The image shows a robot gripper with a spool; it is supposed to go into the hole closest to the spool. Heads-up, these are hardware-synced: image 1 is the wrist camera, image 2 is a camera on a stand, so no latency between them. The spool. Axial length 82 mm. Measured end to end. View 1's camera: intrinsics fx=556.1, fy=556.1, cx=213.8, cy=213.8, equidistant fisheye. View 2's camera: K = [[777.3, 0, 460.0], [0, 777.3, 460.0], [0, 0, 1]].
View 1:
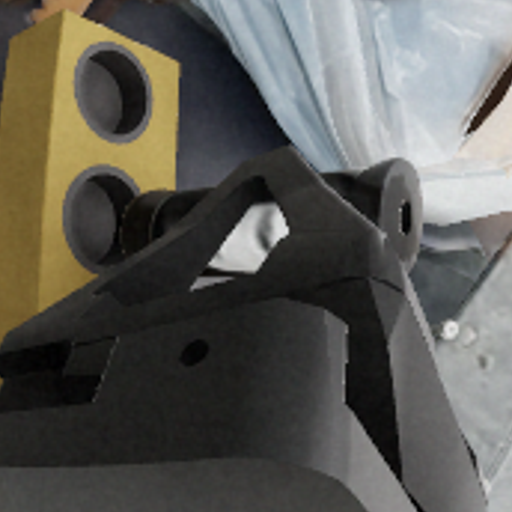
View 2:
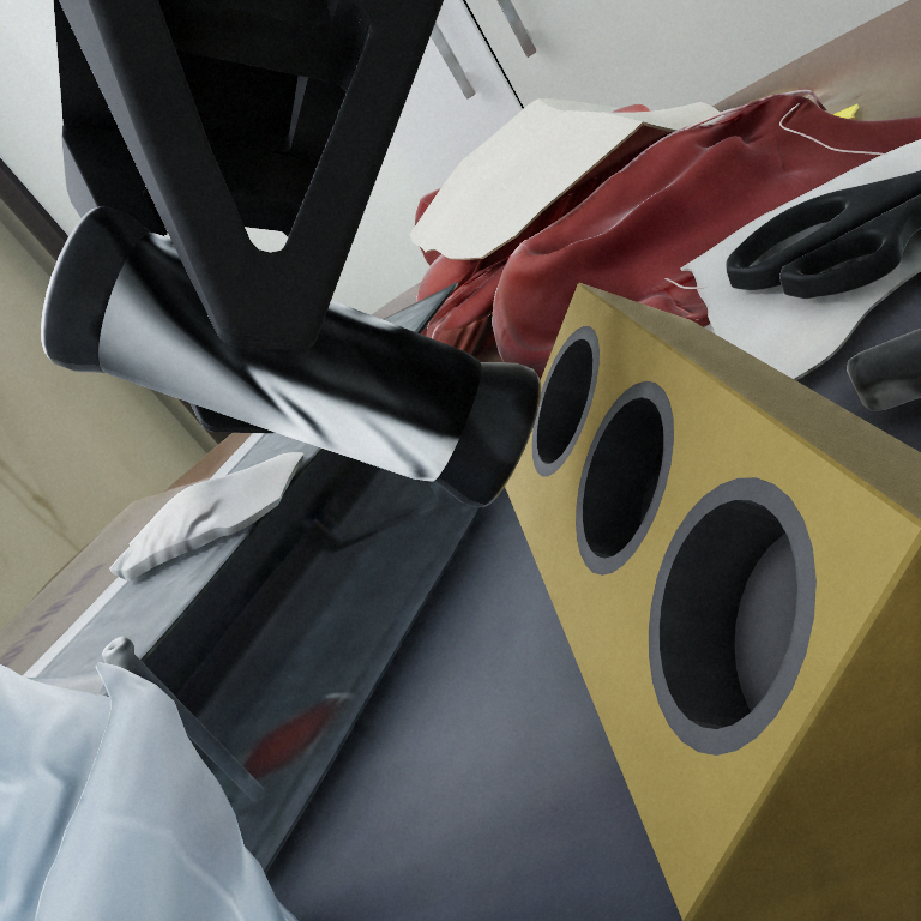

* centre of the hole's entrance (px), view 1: [107, 219]
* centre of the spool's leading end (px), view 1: [154, 235]
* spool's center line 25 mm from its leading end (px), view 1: [214, 232]
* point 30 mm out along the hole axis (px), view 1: [173, 212]
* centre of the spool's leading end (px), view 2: [510, 439]
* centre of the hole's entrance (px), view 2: [619, 477]
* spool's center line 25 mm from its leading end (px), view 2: [390, 396]
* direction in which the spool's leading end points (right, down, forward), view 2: [0.92, 0.32, 0.24]
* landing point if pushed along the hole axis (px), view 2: [608, 467]
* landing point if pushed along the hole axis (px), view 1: [108, 238]
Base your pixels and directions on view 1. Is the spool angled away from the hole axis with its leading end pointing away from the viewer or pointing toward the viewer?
away
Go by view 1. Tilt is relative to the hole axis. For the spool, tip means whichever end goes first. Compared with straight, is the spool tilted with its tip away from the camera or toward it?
It's tilted with its tip away from the camera.
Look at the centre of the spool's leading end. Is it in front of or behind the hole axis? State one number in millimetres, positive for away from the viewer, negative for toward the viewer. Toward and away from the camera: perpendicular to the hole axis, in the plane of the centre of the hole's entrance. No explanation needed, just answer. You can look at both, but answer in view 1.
-0.4
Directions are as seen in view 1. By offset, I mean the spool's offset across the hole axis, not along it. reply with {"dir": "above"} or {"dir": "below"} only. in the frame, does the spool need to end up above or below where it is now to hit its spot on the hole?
{"dir": "above"}
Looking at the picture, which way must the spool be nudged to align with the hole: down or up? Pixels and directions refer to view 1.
Up
